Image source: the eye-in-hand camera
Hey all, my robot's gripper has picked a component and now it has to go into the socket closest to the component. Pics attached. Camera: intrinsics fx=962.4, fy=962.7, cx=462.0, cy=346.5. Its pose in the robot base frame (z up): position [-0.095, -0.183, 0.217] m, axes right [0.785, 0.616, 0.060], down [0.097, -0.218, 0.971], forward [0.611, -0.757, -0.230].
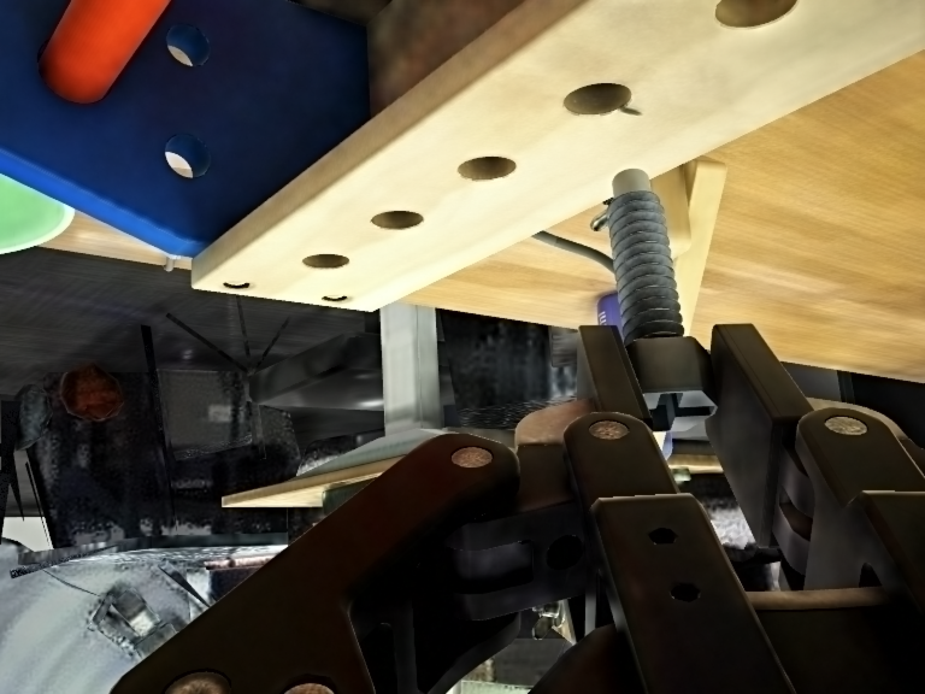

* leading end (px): [630, 178]
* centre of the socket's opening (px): [597, 100]
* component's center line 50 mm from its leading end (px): [664, 406]
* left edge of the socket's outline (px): [563, 105]
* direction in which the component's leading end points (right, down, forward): [-0.03, -0.87, 0.49]
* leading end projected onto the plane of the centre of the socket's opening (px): [619, 77]
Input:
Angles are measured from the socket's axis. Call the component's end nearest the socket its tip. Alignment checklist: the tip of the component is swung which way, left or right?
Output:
left
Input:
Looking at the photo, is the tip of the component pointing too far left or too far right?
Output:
It's pointing too far left.
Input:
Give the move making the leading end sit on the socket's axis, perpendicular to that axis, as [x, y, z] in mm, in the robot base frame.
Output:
[3.2, -9.2, 0.0]
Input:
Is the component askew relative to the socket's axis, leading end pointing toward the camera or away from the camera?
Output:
away
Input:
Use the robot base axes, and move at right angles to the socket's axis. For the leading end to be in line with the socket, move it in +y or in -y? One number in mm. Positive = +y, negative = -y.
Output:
-9.2
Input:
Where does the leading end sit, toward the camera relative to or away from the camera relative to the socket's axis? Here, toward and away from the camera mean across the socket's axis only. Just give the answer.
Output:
toward
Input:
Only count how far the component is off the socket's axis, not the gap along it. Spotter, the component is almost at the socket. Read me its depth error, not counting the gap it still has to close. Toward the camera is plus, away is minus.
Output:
+8.4 mm
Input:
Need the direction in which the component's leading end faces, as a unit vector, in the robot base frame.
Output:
[0.19, -0.20, -0.96]
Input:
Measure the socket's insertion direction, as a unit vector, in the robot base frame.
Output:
[0.00, 0.00, -1.00]
